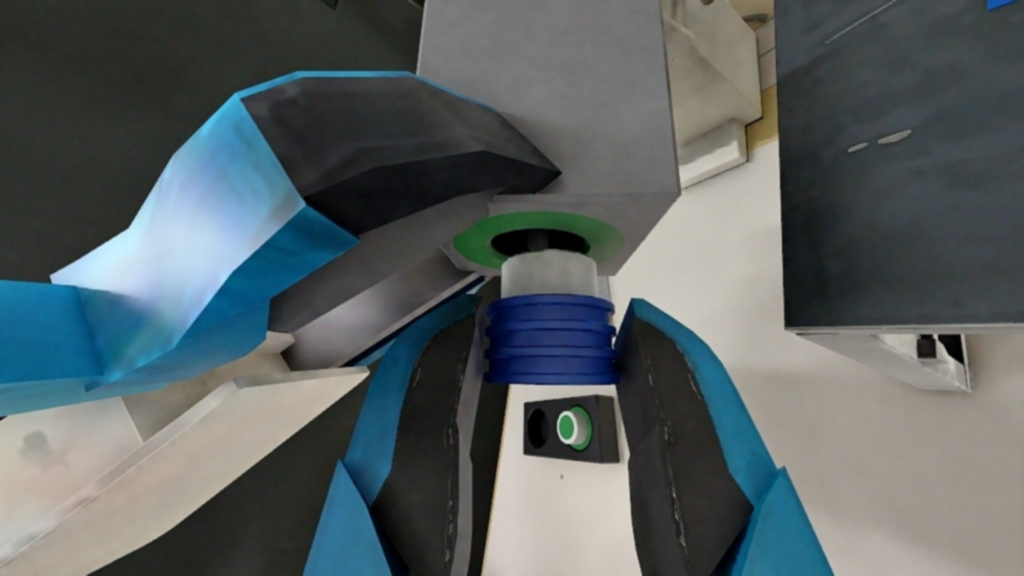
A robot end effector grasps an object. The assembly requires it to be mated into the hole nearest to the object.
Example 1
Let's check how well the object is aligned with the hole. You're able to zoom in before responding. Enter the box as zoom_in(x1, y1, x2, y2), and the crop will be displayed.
zoom_in(430, 200, 670, 440)
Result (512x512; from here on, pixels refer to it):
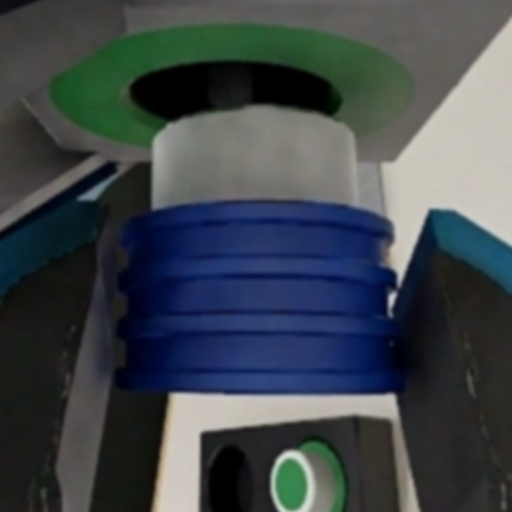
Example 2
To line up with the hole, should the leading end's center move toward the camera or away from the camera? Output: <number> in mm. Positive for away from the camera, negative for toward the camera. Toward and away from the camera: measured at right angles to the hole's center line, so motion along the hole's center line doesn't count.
-0.4
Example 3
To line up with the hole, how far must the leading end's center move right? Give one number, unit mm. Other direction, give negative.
-3.9
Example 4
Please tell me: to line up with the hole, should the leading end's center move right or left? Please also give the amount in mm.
Left, 3.9 mm
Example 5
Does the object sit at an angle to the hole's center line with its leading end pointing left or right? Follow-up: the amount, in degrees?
Left, 1 degree
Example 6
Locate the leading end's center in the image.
(252, 138)
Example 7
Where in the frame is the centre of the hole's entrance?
(227, 104)
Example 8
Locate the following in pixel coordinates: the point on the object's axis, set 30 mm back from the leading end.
(255, 327)
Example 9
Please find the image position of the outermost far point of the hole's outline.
(229, 137)
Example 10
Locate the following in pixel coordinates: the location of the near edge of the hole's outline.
(225, 61)
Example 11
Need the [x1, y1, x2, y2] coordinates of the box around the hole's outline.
[122, 61, 334, 136]
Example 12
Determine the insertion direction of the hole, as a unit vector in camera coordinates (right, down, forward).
[0.02, -0.97, 0.23]
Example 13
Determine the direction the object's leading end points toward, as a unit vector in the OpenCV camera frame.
[0.01, -0.97, 0.25]
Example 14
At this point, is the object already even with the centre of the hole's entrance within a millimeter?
No
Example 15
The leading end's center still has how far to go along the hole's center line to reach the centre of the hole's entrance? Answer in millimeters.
5.8 mm
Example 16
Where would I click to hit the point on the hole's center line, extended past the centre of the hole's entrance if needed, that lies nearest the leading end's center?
(227, 138)
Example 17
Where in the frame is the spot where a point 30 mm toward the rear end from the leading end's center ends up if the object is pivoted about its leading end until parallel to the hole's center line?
(253, 327)
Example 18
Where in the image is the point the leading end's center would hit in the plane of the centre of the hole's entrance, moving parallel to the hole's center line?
(251, 105)
